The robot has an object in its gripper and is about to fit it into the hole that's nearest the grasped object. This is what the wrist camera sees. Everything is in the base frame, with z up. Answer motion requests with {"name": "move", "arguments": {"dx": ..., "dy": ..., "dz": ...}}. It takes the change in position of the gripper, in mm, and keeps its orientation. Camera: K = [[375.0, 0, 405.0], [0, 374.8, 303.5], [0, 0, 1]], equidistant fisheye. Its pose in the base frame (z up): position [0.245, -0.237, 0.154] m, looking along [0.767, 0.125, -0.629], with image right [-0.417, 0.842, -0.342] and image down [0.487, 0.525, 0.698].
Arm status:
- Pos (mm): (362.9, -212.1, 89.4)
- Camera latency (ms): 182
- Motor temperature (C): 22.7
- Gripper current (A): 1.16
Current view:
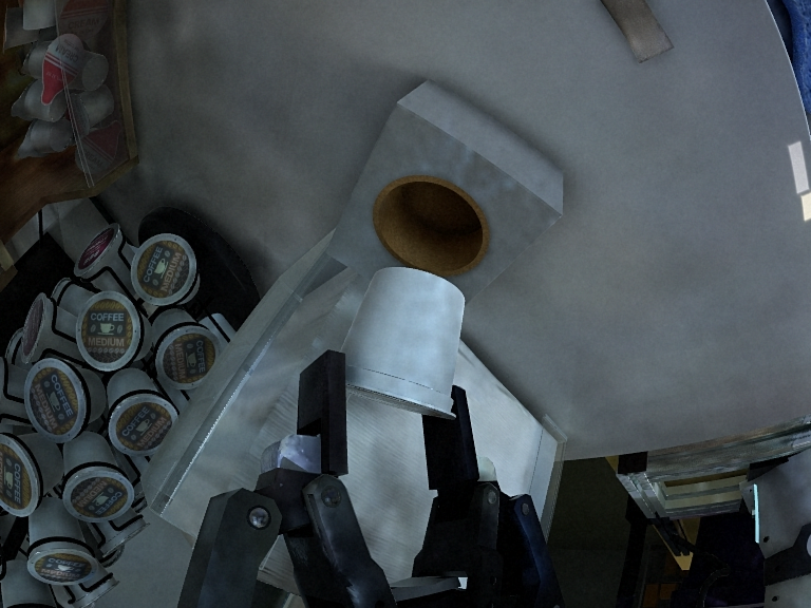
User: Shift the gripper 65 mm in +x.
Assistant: {"name": "move", "arguments": {"dx": 65.0, "dy": 0.0, "dz": 0.0}}
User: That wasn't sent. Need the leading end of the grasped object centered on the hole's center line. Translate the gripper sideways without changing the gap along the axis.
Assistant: {"name": "move", "arguments": {"dx": -12.7, "dy": -8.9, "dz": 0.0}}
